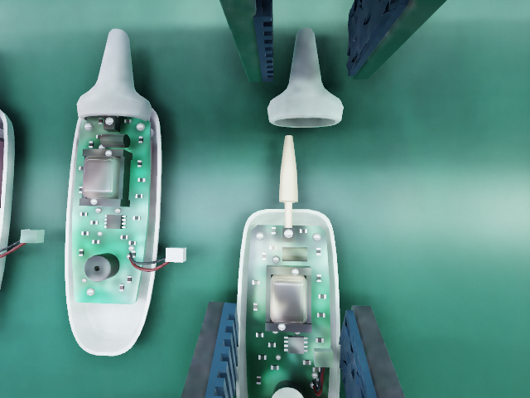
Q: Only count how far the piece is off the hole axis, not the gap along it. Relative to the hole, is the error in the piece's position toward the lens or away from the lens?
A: Away from the lens
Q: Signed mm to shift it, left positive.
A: -5.8 mm
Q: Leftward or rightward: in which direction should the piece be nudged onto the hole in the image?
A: Rightward
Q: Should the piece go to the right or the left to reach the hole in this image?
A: The right
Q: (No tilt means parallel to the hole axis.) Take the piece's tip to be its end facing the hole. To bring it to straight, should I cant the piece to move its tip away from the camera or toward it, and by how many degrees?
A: Tip toward the camera, 5°
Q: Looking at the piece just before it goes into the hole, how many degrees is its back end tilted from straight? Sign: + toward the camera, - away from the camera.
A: +5°
